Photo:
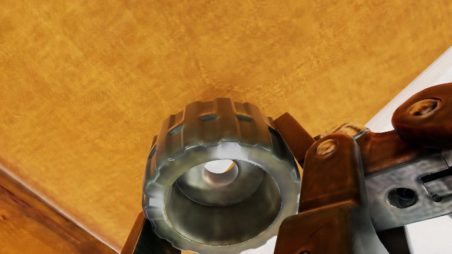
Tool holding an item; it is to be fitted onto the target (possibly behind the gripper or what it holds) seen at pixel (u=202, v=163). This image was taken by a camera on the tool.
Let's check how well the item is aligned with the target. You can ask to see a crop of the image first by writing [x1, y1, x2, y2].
[90, 14, 330, 254]
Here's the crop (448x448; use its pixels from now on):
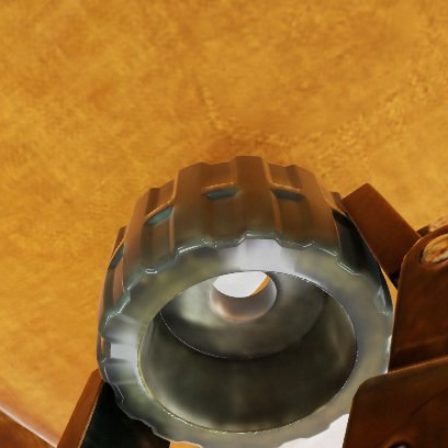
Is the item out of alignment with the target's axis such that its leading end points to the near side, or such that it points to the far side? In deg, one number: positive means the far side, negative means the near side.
-1
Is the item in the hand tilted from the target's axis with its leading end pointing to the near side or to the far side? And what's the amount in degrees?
near side, 1°
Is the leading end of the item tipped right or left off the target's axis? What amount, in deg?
left, 1°
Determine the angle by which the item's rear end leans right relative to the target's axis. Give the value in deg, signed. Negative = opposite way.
1
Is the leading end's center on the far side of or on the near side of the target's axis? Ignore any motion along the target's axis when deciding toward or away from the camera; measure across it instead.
near side
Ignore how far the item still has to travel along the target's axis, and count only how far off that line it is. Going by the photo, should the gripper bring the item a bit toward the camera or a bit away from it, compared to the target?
A bit away from the camera, 3.0 mm.
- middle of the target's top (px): (209,279)
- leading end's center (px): (240,270)
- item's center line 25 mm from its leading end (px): (248,343)
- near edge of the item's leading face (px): (239,153)
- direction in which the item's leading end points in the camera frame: [-0.08, -0.48, 0.87]
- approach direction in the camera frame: [-0.07, -0.46, 0.89]
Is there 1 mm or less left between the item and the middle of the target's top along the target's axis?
yes
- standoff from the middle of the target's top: 0.8 mm
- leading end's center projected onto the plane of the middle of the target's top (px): (240,268)
